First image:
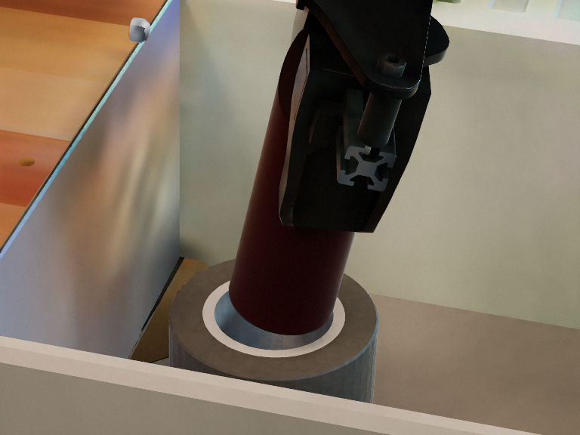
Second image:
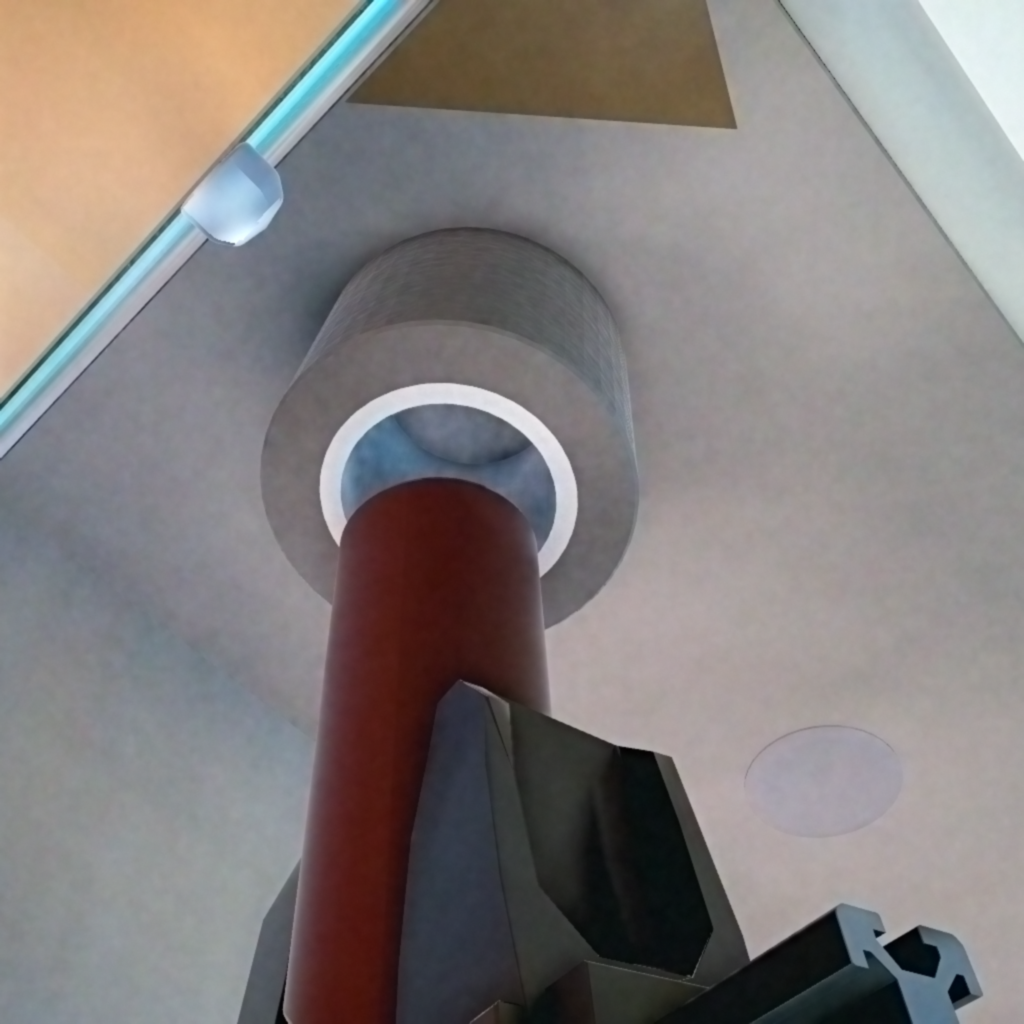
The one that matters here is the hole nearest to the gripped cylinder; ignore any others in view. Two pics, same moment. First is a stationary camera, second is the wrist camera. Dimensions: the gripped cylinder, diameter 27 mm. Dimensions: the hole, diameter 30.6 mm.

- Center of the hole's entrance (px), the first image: [273, 313]
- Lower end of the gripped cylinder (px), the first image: [280, 300]
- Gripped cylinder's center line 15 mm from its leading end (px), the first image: [292, 255]
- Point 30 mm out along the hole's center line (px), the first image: [277, 216]
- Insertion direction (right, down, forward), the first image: [-0.03, 0.83, 0.55]
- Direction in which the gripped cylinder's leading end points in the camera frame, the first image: [-0.20, 0.76, 0.61]
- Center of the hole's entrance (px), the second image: [448, 501]
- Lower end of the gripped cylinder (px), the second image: [438, 550]
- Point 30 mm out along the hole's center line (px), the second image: [421, 633]
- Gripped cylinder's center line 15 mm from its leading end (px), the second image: [437, 631]
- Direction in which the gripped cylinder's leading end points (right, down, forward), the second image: [-0.04, -0.65, 0.76]
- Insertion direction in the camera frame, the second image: [0.05, -0.52, 0.85]
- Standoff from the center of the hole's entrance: 6.9 mm
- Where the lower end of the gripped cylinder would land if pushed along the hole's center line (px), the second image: [444, 524]
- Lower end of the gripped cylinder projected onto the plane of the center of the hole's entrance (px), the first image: [279, 322]
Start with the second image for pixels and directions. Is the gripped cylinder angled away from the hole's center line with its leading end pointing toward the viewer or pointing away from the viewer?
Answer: Toward
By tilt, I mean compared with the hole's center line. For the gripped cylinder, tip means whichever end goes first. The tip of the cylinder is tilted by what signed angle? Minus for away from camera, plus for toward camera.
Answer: +8°
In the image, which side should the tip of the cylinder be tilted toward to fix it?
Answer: Right
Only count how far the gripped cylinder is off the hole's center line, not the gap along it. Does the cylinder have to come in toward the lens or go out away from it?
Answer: in
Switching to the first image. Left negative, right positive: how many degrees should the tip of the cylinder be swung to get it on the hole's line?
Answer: 10°
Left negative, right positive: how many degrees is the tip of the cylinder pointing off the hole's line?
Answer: -10°
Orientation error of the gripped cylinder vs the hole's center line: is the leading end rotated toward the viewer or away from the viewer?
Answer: Away
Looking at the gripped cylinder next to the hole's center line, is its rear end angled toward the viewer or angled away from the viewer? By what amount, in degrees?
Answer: Toward, 5°
